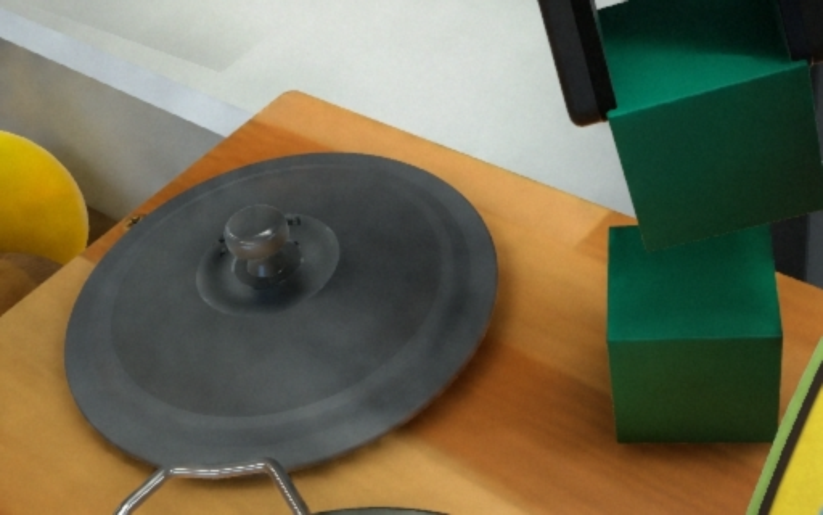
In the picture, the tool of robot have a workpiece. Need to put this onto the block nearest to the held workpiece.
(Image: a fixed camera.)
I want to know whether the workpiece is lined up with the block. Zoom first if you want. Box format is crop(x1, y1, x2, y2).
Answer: crop(343, 0, 823, 480)
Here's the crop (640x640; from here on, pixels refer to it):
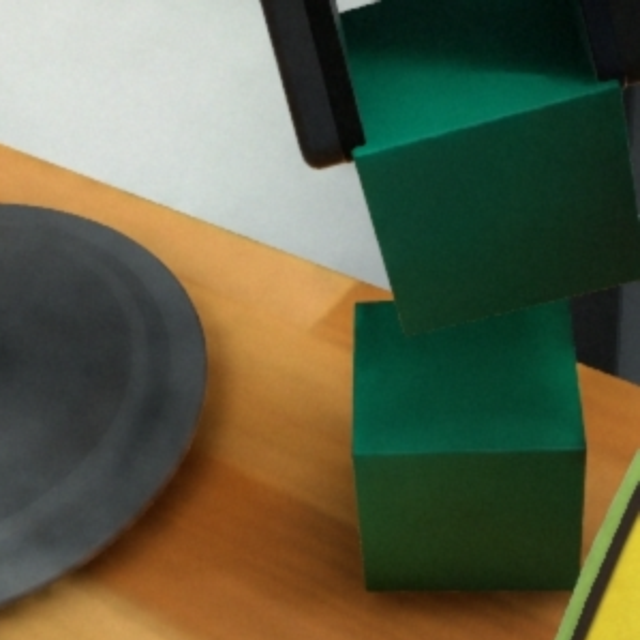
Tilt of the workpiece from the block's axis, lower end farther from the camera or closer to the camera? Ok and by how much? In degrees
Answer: 2° farther
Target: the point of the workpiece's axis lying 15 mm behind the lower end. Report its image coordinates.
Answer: [482, 143]
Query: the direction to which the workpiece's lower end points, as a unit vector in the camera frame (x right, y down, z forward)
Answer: [0.33, 0.68, 0.66]
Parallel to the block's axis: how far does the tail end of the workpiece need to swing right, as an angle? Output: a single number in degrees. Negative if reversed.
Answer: 9
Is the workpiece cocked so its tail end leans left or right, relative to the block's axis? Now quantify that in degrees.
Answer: 9° left
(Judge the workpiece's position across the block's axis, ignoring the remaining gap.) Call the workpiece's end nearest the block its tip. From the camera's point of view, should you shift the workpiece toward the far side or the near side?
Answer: The near side
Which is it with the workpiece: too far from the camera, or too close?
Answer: Too far from the camera, 7 mm.
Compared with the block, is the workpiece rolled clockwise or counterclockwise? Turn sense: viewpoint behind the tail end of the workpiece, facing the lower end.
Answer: counterclockwise
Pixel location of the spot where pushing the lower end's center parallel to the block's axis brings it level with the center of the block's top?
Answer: [501, 335]
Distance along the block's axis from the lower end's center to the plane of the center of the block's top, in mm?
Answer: 18 mm
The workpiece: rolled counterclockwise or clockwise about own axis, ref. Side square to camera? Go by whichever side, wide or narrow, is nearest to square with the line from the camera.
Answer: counterclockwise
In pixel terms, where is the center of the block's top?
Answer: [463, 370]
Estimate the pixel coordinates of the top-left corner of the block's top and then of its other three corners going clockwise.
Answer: [353, 299], [568, 290], [588, 450], [350, 455]
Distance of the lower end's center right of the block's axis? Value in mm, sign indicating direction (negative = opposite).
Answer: 5
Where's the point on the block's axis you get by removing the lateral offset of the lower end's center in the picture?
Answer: [461, 268]
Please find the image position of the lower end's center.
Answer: [501, 232]
